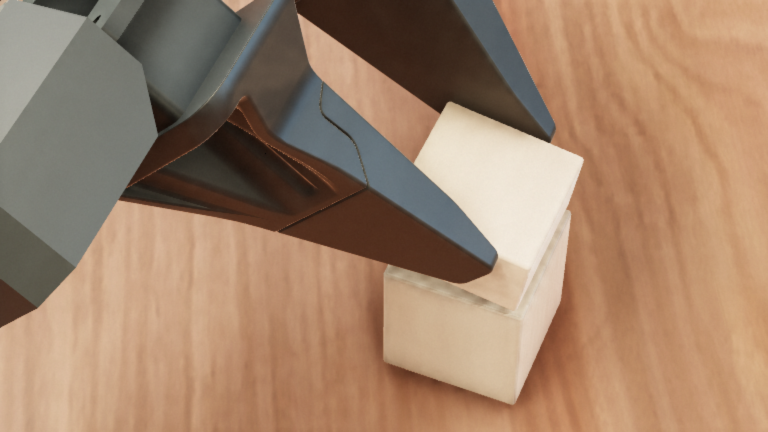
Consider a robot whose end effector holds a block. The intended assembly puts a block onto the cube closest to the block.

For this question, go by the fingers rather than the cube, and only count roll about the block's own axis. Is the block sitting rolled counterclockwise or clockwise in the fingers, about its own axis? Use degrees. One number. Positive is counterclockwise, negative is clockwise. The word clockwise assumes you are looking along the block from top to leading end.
-2
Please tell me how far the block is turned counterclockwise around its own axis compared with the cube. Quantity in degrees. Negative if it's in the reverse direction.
-1
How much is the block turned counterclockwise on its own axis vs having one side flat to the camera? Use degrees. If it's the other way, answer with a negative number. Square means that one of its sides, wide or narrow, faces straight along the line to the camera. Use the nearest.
-9
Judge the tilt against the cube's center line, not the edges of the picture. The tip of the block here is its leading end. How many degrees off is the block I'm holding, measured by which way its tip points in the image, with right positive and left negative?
-8°
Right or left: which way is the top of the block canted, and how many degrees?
Right, 8 degrees
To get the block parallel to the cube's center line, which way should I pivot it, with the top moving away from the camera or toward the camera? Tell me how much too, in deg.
away, 4°
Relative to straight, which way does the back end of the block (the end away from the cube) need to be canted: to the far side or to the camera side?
Far side
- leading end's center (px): [475, 228]
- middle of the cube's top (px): [477, 240]
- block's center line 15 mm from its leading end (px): [487, 182]
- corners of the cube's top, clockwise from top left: [434, 167], [573, 209], [523, 319], [379, 272]
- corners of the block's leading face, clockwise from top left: [437, 146], [569, 203], [515, 314], [377, 253]
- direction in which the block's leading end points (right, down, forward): [-0.12, 0.57, 0.81]
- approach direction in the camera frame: [0.01, 0.63, 0.78]
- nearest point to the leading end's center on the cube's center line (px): [478, 227]
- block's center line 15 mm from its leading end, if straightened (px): [477, 177]
